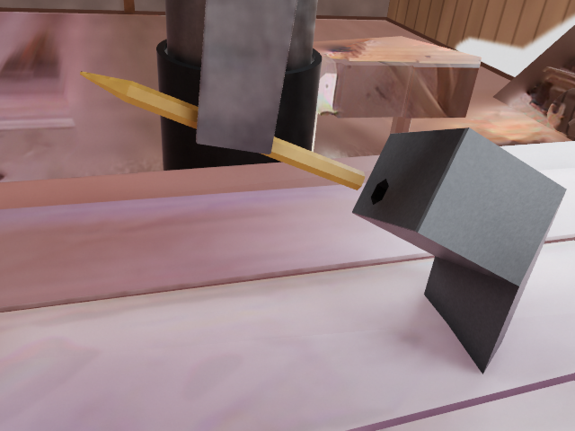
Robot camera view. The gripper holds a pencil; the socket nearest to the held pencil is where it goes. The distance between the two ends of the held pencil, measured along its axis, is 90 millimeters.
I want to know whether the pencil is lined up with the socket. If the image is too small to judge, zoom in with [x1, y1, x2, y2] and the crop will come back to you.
[290, 90, 450, 250]
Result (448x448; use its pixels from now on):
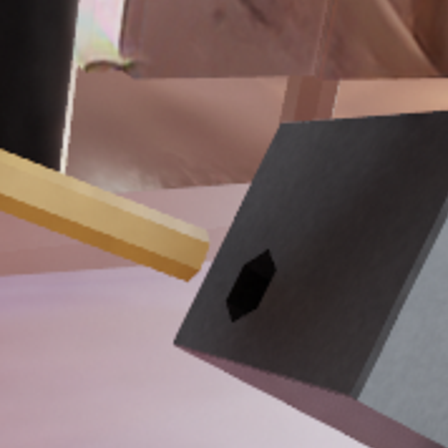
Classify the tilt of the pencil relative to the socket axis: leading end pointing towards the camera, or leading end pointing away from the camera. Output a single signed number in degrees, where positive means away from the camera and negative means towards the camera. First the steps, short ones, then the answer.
Leading end at (197, 256)
20 mm back along its center line: (39, 195)
If it were straight, that would be at (51, 176)
The difference has a component of 2.8 px away from the camera
At about 2.4 px/mm, that's 2.8 / 2.4 = 1.2 mm
Its back end leans asin(1.2 / 20) = 3° that way, so its leading end points towards the camera
Final answer: -3
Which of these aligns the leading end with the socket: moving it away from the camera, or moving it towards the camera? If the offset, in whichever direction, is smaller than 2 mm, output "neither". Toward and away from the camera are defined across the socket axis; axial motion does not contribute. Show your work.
Leading end at (197, 256), socket at (250, 285)
Gap along the axis ≈ 7.4 mm
Pushed straight in, it lands at (249, 284)
Its miss has a component of 1.6 px away from the camera
Scale that way ≈ 3.6 px/mm
Offset = 1.6 / 3.6 = 0.4 mm
Final answer: neither
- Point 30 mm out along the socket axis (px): (32, 166)
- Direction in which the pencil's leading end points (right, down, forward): [0.92, 0.33, 0.21]
